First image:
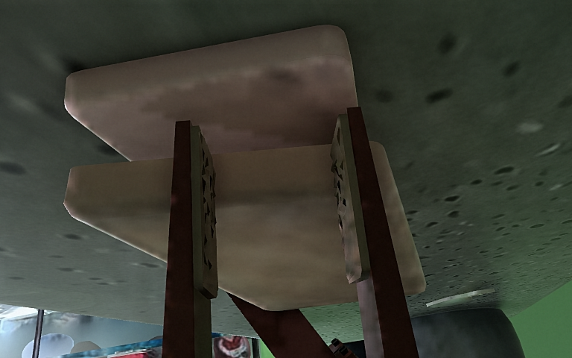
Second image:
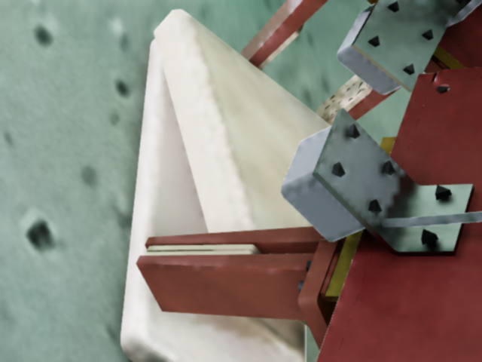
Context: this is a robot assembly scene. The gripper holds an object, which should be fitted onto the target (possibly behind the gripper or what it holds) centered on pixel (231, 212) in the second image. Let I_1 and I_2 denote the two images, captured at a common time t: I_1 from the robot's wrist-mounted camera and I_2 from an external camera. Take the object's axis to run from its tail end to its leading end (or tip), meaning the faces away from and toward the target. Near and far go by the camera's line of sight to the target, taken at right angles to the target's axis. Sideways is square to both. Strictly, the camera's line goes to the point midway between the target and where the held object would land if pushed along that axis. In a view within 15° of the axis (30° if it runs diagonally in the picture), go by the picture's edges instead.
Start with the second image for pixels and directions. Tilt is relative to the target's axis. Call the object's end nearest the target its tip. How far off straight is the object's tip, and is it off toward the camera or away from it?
7°, toward the camera

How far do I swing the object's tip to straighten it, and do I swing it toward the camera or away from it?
7°, away from the camera

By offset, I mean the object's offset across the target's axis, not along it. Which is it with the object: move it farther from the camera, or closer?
Move it closer to the camera, 1.9 mm.

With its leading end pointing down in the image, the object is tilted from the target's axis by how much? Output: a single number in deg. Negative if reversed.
4

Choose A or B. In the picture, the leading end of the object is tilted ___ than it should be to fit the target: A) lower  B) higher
A
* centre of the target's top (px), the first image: (275, 193)
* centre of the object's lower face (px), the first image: (290, 229)
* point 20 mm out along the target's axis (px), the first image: (281, 240)
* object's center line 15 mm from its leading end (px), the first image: (294, 264)
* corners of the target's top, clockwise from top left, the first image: (59, 109), (348, 38), (375, 232), (246, 255)
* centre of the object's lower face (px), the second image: (267, 195)
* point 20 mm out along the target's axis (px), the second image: (265, 184)
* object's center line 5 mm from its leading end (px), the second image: (276, 187)
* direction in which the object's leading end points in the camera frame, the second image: [-0.62, 0.63, 0.46]
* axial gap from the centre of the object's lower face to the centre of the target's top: 16.1 mm
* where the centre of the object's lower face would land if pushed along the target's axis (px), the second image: (240, 218)
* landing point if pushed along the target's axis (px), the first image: (285, 191)

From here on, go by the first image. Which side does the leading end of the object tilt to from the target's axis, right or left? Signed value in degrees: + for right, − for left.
1

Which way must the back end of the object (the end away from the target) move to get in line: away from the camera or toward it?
Away from the camera

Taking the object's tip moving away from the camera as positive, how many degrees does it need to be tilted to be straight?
-8°
